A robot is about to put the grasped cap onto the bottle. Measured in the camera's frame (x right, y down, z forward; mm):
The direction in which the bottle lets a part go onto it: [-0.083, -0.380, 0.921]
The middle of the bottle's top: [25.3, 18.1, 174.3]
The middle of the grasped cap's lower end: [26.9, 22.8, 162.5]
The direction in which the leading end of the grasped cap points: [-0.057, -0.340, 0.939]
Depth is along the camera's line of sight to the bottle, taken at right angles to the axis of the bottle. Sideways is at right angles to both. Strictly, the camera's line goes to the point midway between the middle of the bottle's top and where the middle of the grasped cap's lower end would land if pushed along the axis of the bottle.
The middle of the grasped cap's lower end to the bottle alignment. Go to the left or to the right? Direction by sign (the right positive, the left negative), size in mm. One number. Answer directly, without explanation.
-0.5
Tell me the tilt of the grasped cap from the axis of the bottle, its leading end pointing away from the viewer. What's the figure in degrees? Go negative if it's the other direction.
+2.9
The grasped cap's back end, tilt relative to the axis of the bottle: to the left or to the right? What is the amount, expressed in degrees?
Left, 0.3°
